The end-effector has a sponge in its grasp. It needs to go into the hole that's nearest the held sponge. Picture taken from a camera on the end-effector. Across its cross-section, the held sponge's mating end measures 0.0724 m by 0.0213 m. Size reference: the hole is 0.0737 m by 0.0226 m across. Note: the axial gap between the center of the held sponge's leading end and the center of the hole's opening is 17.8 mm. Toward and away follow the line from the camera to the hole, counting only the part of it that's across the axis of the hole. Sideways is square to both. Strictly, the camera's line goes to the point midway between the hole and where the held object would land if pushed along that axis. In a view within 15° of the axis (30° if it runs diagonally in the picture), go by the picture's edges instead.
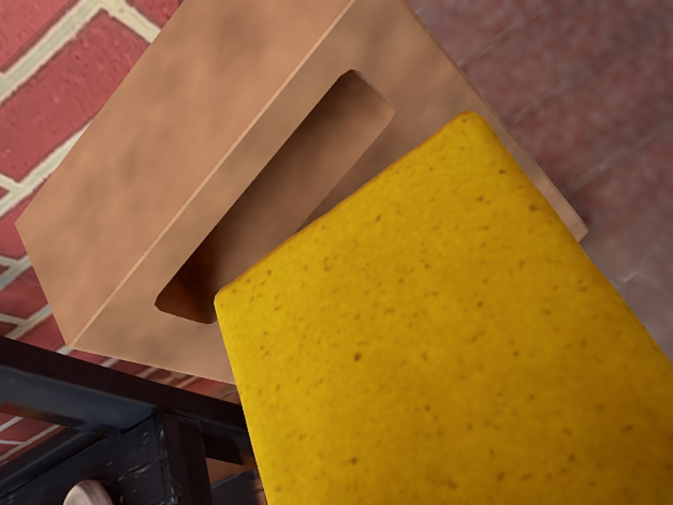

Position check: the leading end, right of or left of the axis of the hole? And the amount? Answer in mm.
11.3 mm right
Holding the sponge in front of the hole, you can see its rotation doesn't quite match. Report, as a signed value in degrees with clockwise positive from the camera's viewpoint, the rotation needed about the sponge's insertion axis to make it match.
-5.1 degrees
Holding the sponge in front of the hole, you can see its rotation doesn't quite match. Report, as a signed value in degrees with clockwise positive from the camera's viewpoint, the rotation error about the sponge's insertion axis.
+5.1 degrees
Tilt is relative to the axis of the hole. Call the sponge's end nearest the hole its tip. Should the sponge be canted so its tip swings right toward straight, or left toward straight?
Left
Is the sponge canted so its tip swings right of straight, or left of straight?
Right
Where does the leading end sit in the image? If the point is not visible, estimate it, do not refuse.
[353, 222]
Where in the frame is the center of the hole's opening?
[275, 207]
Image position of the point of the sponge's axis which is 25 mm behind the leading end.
[394, 305]
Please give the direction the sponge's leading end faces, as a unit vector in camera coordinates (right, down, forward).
[-0.32, -0.72, 0.62]
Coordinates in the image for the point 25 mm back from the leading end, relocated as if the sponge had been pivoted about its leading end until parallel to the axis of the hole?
[419, 292]
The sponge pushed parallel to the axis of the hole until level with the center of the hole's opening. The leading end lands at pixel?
[313, 179]
